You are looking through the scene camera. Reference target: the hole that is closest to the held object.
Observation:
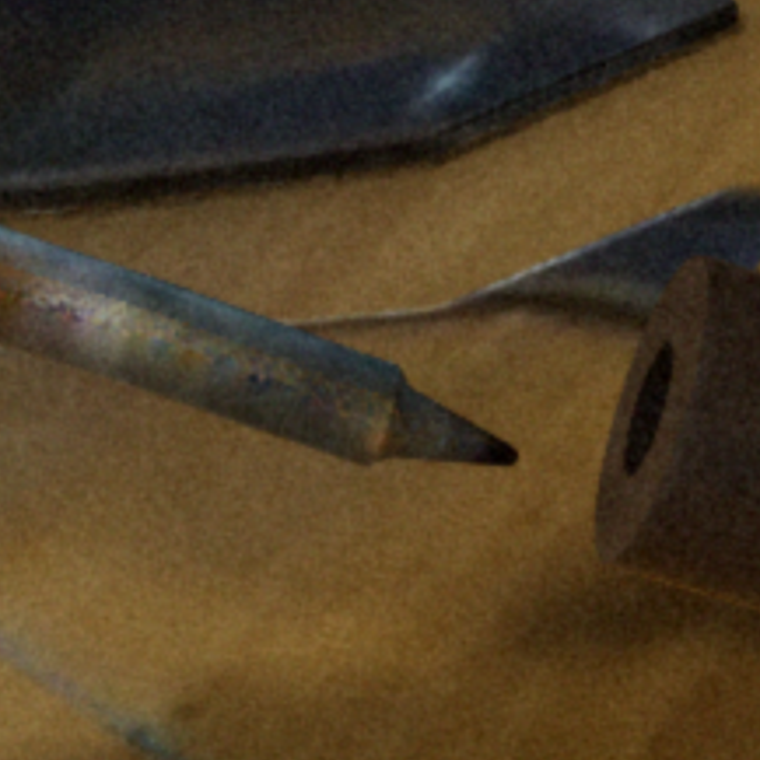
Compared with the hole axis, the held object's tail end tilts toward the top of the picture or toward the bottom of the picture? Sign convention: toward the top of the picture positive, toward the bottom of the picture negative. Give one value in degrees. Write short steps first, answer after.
Leading end at (518, 459)
30 mm back along its center line: (58, 323)
If it were straight, that would be at (58, 323)
The difference has a component of 0.6 px toward the top of the picture
At about 16.19 px/mm, that's 0.6 / 16.19 = 0.0 mm
Its tail end leans asin(0.0 / 30) = 0° that way
Final answer: 0
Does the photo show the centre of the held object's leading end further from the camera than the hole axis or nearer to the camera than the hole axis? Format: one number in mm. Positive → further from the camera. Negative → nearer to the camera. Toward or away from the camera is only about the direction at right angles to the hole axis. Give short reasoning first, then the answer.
Leading end at (518, 459), hole at (648, 409)
Gap along the axis ≈ 8.6 mm
Pushed straight in, it lands at (646, 496)
Its miss has a component of 23.1 px nearer to the camera
Scale that way ≈ 3.32 px/mm
Offset = 23.1 / 3.32 = 7.0 mm
Final answer: -7.0
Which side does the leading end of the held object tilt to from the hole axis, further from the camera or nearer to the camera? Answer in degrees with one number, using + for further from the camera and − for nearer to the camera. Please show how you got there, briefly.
If it were straight, the held object would be seen about 81° from end-on
It's seen about 81° from end-on
Its tail end leans 81 - 81 = 0°
Final answer: 0
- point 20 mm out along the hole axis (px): (362, 324)
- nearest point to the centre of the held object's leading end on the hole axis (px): (526, 373)
